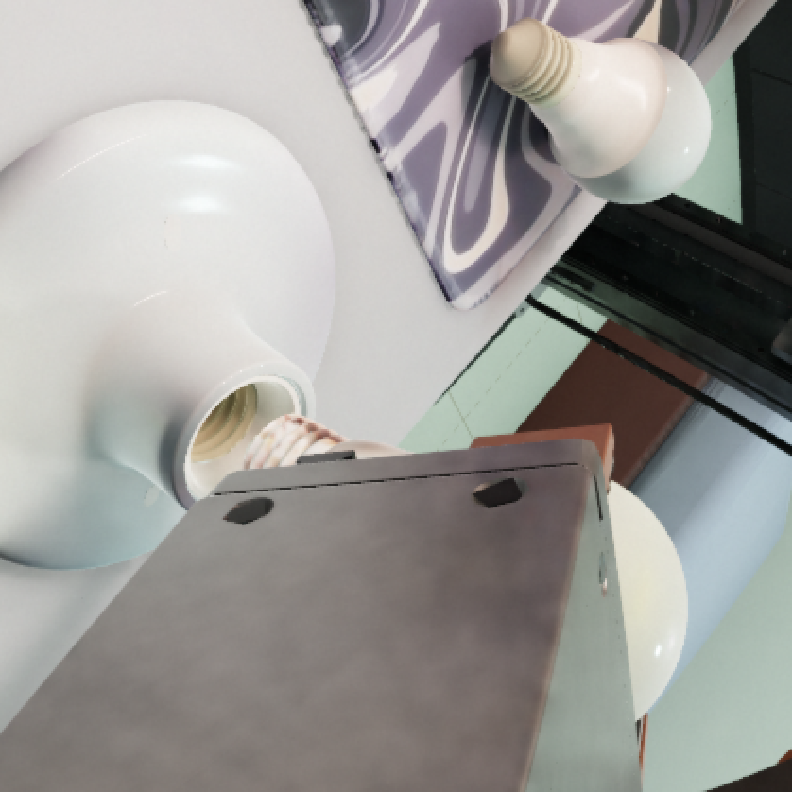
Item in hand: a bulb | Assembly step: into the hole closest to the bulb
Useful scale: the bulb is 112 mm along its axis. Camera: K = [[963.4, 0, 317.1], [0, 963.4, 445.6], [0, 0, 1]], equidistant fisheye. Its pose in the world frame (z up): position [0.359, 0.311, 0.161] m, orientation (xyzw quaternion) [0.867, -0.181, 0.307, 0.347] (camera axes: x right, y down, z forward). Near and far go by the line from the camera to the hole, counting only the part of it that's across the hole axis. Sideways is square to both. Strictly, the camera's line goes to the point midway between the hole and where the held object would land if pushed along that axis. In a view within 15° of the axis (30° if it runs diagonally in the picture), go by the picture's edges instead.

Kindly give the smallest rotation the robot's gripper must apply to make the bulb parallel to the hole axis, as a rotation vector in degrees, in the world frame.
[2, -7, 0]
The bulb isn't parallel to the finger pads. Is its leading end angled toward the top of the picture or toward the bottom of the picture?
up
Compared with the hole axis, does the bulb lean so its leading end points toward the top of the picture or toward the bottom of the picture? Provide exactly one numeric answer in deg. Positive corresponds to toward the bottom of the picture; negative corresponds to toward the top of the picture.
7
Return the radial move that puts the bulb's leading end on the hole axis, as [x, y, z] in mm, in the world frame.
[-0.1, 0.2, 0.0]
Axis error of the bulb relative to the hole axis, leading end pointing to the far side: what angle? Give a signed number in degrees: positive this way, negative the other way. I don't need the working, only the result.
-1
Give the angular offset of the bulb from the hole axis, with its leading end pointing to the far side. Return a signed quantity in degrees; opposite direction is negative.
-1
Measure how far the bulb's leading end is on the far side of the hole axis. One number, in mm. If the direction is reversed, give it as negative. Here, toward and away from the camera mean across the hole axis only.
0.2
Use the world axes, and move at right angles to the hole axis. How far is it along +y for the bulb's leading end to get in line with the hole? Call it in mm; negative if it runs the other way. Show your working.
Move toward the bottom of the picture ≈ 0.0 mm, along [-0.89, -0.45, 0.00]
Move to the far side ≈ -0.2 mm, along [0.45, -0.89, 0.00]
y: 0.0 × -0.45 + -0.2 × -0.89 = 0.2 mm
So: 0.2
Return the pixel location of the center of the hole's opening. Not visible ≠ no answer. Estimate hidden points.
(248, 443)
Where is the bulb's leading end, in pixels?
(255, 449)
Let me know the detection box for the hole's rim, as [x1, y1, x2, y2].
[186, 375, 305, 508]
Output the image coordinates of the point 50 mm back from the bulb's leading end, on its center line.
(416, 541)
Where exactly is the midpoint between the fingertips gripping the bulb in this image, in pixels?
(569, 596)
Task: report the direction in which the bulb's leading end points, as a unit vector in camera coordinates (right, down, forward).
[-0.74, -0.40, 0.55]
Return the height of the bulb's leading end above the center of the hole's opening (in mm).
2.8 mm
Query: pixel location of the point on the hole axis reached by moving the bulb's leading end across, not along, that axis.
(255, 449)
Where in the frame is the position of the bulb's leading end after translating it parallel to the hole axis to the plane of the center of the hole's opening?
(248, 443)
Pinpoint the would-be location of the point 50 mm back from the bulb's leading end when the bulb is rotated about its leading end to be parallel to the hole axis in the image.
(399, 563)
